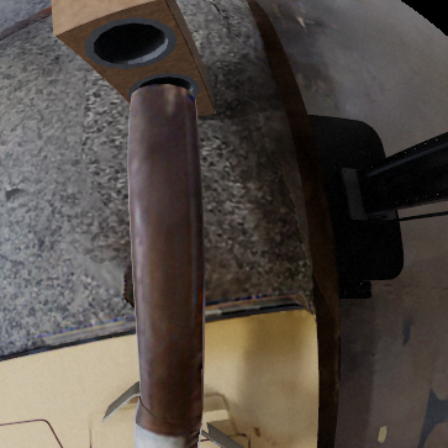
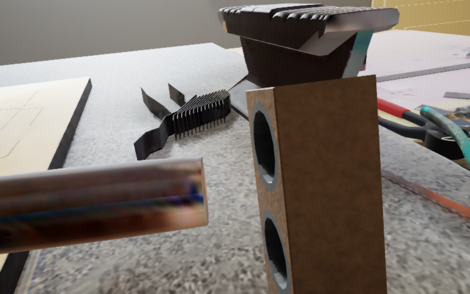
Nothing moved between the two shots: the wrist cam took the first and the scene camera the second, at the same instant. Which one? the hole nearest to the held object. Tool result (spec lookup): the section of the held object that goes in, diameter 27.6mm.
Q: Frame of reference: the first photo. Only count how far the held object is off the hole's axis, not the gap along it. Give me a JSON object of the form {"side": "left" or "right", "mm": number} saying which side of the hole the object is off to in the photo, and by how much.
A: {"side": "right", "mm": 8}

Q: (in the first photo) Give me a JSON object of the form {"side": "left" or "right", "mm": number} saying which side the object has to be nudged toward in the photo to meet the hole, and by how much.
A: {"side": "left", "mm": 8}

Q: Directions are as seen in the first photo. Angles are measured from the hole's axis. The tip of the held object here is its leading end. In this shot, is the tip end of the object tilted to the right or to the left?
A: It's tilted to the right.

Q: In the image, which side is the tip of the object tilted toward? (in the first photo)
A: Right

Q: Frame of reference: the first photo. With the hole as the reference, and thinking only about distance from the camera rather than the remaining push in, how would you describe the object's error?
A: Further from the camera than the target

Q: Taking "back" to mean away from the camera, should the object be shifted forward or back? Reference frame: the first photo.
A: forward
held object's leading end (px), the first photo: (163, 98)
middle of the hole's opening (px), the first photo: (130, 45)
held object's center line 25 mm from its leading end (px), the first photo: (164, 149)
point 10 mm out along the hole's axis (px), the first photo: (133, 61)
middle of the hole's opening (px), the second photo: (263, 146)
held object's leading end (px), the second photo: (206, 190)
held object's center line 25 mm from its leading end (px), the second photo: (138, 197)
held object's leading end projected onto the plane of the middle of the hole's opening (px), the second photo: (270, 179)
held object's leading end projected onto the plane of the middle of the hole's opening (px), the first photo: (154, 55)

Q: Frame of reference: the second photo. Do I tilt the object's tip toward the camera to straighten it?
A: No.
